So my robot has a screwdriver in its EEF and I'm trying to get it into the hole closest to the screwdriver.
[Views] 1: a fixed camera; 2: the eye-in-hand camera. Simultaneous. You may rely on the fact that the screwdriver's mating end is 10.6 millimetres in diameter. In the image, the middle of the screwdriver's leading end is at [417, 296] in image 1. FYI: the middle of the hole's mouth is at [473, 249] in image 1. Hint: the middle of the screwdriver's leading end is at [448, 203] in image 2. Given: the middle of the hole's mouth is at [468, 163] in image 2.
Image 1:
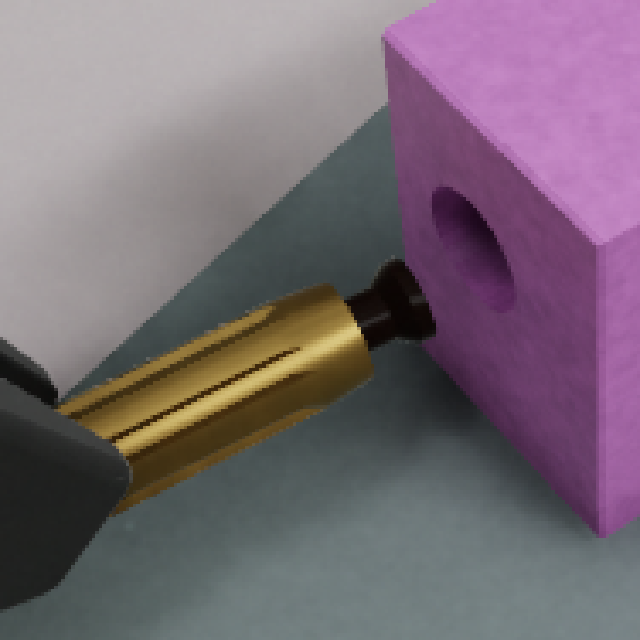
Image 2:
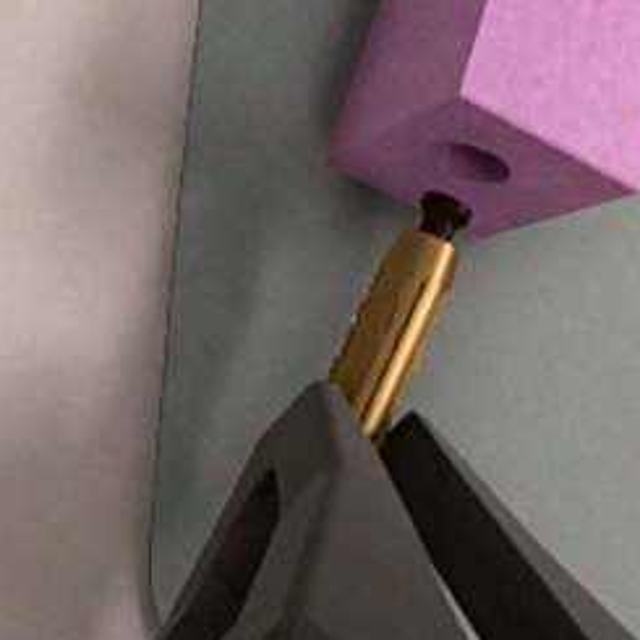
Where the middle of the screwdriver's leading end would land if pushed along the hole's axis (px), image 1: [473, 263]
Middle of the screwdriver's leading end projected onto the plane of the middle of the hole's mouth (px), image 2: [460, 165]
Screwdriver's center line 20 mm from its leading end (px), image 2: [391, 327]
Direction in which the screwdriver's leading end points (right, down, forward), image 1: [0.86, -0.44, 0.27]
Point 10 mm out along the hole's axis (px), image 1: [380, 303]
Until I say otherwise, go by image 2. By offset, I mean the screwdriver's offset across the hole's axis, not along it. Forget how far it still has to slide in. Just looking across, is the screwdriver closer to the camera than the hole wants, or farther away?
farther away
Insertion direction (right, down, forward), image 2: [0.31, -0.90, 0.30]
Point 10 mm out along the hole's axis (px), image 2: [449, 226]
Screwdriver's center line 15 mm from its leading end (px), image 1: [266, 370]
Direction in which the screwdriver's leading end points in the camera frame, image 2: [0.42, -0.86, 0.29]
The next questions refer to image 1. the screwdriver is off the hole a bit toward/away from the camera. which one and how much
away, 2 mm
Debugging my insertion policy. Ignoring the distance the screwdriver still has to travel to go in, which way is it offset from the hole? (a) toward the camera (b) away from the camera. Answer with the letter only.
b
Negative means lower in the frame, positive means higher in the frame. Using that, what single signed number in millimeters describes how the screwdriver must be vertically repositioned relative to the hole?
+1 mm
